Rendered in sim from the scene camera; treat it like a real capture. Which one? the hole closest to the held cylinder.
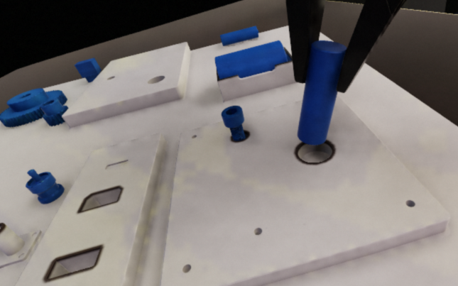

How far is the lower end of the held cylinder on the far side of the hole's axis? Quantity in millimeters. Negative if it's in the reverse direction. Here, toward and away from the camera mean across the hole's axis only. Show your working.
Leading end at x=311, y=136, hole at x=314, y=150
Gap along the axis ≈ 6.1 mm
Pushed straight in, it lands at x=312, y=145
Its miss has a component of 5.5 px away from the camera
Scale that way ≈ 1.2 px/mm
Offset = 5.5 / 1.2 = 4.6 mm
So: 4.6

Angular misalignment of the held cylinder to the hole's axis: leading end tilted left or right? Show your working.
Leading end at x=311, y=136
30 mm back along its center line: x=321, y=85
If it were straight, that would be at x=305, y=86
The difference has a component of 16.3 px right
At about 2.16 px/mm, that's 16.3 / 2.16 = 7.5 mm
Its back end leans asin(7.5 / 30) = 14° that way, so its leading end points left
So: Left

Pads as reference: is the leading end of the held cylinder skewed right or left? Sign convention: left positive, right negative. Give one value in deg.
1

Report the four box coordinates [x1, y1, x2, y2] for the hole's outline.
[297, 140, 332, 162]

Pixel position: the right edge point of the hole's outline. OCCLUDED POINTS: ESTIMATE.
x=332, y=148

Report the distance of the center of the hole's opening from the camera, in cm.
14.7 cm

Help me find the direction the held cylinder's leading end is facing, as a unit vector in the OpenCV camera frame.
[-0.06, 0.82, 0.57]
